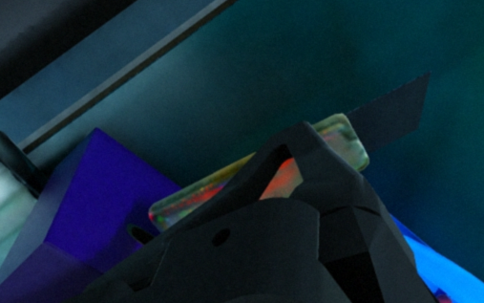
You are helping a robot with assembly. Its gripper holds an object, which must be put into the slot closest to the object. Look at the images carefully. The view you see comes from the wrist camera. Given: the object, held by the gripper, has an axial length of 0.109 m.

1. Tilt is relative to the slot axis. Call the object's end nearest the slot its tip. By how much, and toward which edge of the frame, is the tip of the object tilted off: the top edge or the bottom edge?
17° toward the top edge
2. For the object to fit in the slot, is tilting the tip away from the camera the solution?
No
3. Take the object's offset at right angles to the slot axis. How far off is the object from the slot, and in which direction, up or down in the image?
2.6 mm up
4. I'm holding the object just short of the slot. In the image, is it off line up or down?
up
